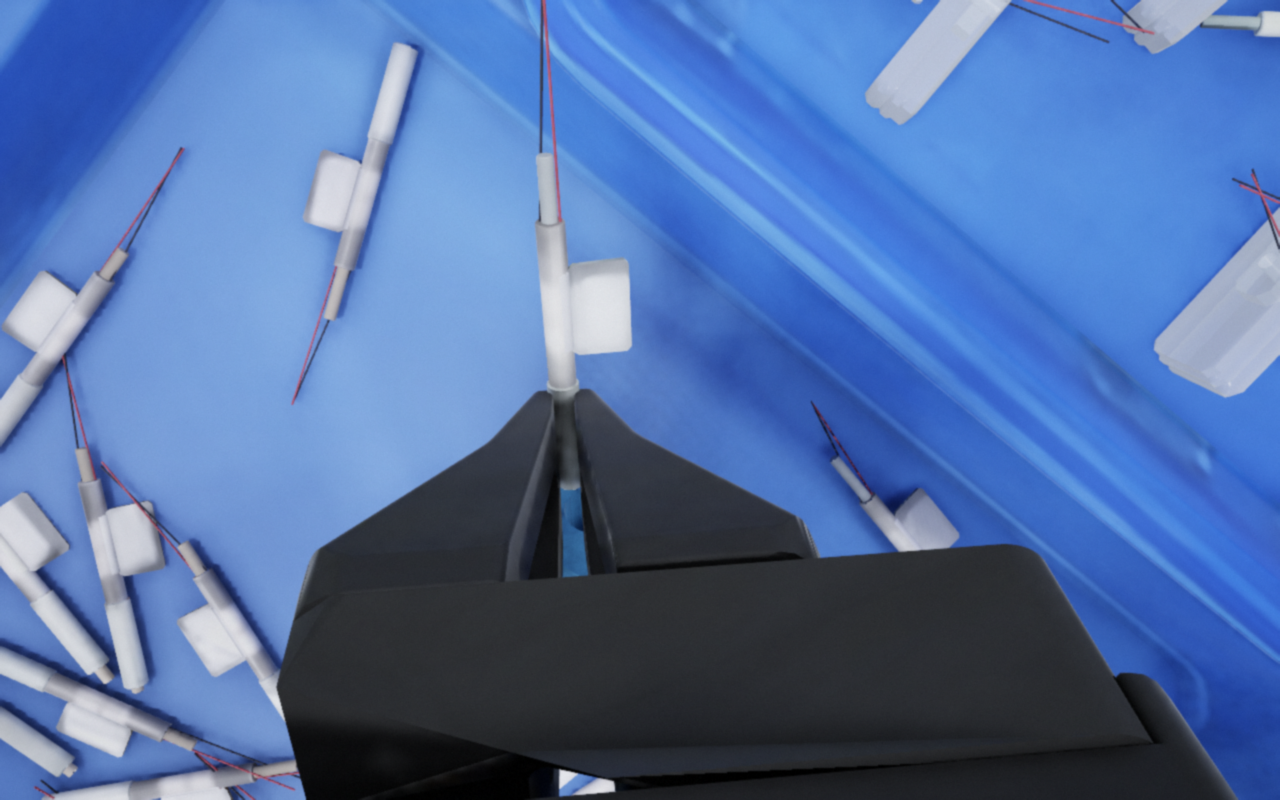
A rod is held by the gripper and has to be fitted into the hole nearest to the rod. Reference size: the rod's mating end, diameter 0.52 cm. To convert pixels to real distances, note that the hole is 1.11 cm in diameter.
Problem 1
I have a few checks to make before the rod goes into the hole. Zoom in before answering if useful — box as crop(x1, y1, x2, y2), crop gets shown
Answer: crop(440, 300, 790, 650)
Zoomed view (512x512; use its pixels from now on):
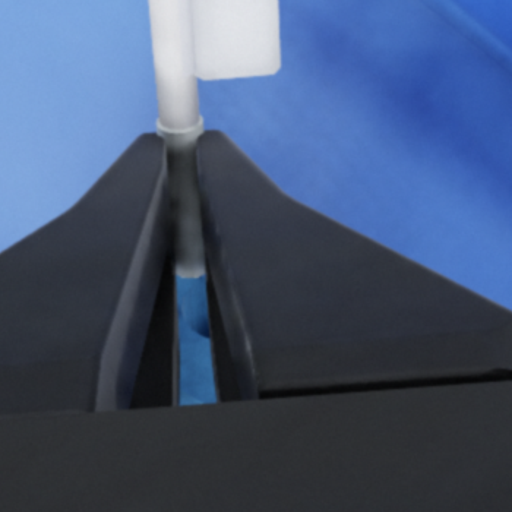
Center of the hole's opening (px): x=225, y=305
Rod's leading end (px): x=191, y=266
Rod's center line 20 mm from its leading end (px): x=180, y=121
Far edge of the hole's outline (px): x=223, y=271
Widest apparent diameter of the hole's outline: 88 px
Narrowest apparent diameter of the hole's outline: 68 px
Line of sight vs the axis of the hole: 39°
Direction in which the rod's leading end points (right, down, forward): [0.03, 0.85, 0.53]
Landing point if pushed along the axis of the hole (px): x=196, y=329
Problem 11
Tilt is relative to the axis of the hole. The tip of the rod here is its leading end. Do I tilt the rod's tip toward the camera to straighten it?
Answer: No.
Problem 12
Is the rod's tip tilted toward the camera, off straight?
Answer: Yes.
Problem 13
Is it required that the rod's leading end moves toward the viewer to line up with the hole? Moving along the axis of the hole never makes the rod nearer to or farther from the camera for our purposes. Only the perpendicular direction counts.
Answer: No
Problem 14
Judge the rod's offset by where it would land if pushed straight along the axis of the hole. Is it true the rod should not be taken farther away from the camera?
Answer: No
